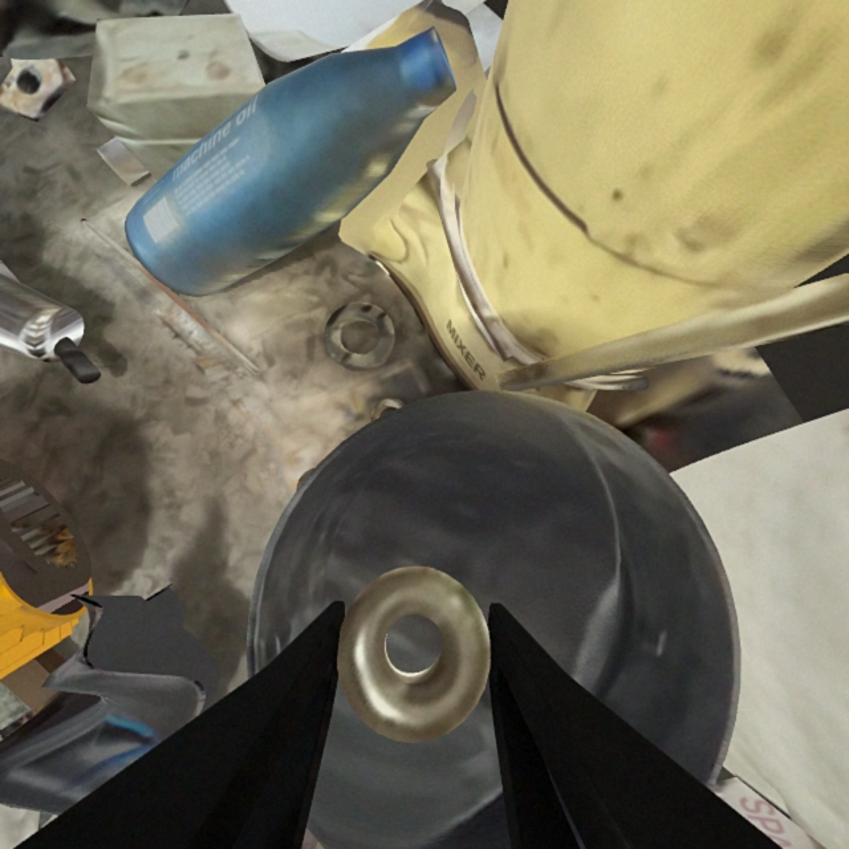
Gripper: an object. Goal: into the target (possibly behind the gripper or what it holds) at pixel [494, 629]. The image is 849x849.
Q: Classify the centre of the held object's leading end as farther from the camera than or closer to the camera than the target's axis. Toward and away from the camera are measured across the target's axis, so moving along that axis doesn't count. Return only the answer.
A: Closer
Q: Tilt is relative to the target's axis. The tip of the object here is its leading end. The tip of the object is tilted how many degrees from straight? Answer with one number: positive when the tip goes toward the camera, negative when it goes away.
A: -9.5°
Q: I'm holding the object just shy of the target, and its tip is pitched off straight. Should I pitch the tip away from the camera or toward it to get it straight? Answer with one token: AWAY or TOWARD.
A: TOWARD
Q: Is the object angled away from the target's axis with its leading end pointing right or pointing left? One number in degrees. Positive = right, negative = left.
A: -3.0
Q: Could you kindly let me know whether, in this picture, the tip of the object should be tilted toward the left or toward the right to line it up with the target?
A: The tip should be tilted toward the right.
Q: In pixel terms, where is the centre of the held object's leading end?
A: (414, 640)
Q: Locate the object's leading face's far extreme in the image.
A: (432, 722)
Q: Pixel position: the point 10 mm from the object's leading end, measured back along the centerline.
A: (414, 648)
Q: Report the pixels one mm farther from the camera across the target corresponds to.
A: 3.4
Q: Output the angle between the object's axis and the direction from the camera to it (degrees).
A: 10.7
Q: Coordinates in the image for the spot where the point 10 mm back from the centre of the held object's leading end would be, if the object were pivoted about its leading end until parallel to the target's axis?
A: (413, 656)
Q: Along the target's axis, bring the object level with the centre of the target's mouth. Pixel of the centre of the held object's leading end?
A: (414, 624)
